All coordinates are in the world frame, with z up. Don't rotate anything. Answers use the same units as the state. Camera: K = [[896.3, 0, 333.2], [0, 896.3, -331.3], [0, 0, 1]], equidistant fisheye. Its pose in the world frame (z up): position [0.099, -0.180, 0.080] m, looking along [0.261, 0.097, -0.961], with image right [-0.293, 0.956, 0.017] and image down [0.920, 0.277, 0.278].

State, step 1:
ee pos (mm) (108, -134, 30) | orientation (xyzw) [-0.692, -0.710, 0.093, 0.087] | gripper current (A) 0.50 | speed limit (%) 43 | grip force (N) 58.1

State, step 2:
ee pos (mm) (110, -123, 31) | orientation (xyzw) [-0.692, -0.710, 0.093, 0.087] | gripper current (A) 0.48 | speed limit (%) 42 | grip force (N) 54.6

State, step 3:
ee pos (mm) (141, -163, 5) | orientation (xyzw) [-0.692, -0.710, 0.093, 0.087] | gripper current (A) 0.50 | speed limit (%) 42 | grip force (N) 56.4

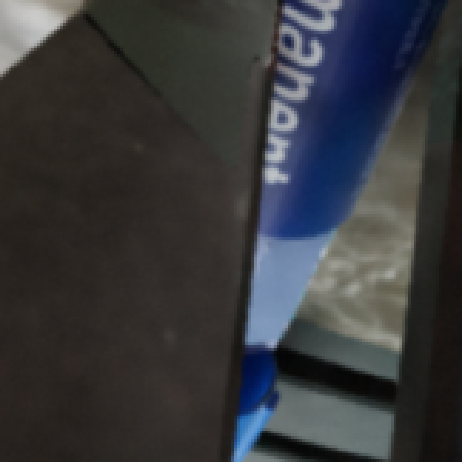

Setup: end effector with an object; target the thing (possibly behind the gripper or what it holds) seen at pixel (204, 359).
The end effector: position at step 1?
(108, -134, 30)

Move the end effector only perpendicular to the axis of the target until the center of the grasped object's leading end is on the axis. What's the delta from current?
(0, 0, 2)

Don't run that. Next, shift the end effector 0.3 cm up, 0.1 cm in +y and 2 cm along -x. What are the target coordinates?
(121, -162, 8)
